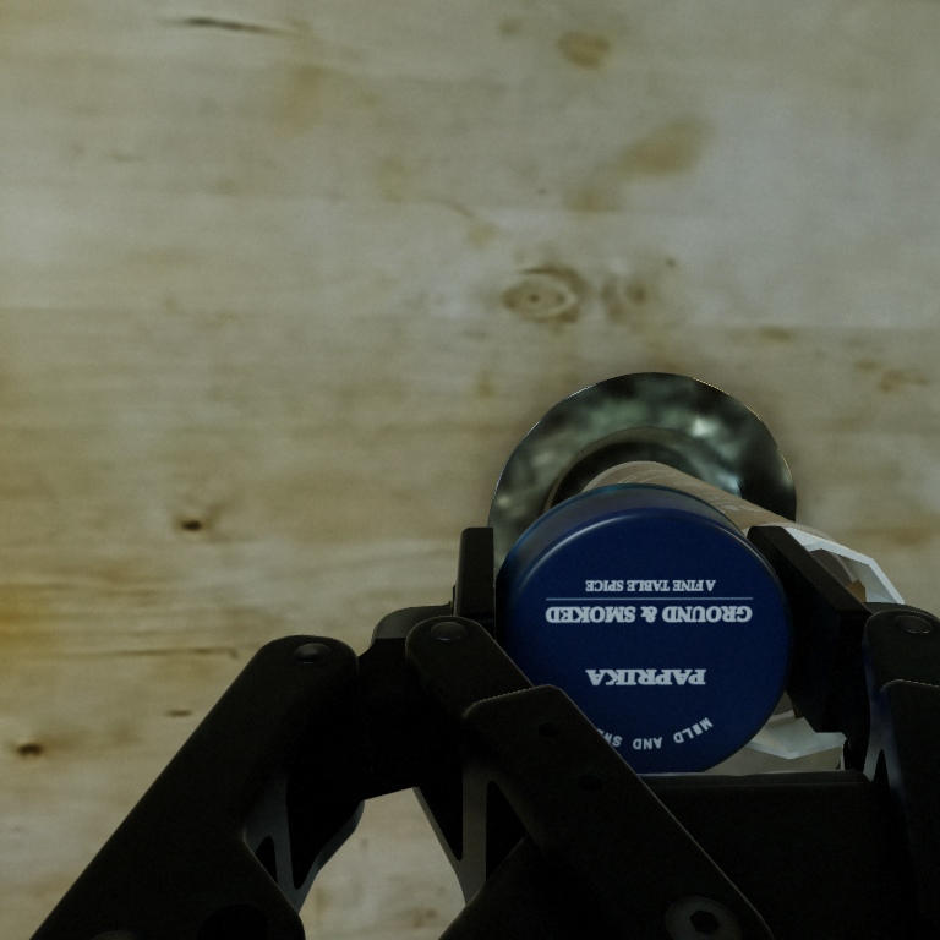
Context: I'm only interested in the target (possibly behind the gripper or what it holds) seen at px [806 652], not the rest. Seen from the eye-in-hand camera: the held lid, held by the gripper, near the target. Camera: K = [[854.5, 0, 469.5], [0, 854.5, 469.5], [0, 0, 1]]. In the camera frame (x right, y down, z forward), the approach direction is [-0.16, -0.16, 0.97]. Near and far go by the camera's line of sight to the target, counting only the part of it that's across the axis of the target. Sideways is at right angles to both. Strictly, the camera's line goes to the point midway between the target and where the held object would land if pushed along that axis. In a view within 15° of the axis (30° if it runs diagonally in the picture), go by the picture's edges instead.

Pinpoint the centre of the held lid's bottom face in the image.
(628, 617)
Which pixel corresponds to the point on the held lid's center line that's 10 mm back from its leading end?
(639, 639)
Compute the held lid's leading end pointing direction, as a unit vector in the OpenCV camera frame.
[-0.01, -0.22, 0.97]
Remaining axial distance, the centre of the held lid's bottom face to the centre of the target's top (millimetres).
5 mm
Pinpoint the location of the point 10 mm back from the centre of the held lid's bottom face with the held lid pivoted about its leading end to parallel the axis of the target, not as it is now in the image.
(647, 636)
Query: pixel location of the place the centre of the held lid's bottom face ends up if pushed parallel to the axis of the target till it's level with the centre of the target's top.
(619, 609)
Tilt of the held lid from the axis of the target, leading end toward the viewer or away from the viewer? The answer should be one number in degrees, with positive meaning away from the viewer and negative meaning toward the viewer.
4
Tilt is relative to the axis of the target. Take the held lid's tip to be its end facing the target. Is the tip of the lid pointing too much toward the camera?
No
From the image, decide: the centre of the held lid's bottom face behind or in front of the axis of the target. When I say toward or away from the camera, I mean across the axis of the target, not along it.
In front
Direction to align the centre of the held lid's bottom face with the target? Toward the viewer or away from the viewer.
Away
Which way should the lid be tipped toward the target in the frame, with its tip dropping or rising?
dropping
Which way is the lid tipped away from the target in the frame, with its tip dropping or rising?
rising
